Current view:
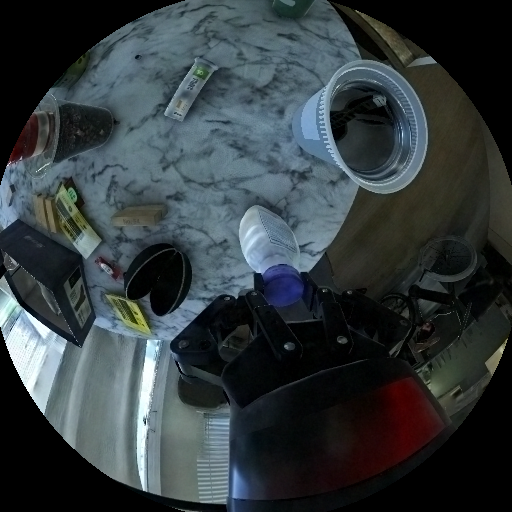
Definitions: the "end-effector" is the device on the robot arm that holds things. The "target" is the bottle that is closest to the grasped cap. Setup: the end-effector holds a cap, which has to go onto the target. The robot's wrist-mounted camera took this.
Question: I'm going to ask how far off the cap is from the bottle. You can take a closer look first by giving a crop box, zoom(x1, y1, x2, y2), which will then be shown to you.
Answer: zoom(240, 220, 340, 320)
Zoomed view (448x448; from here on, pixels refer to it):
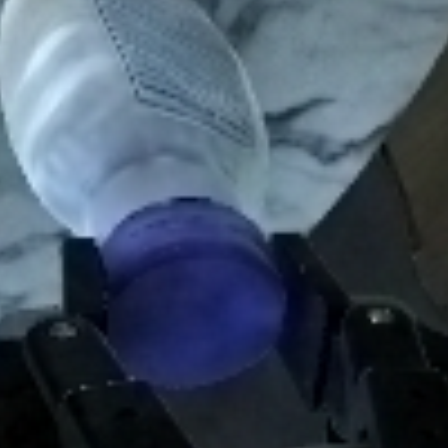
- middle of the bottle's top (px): (178, 262)
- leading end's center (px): (182, 276)
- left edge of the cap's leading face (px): (90, 298)
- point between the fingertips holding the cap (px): (180, 274)
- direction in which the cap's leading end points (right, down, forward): [-0.04, -0.56, 0.83]
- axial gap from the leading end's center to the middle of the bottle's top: 0.0044 m
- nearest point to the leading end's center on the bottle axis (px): (182, 276)
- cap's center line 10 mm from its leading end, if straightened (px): (191, 310)
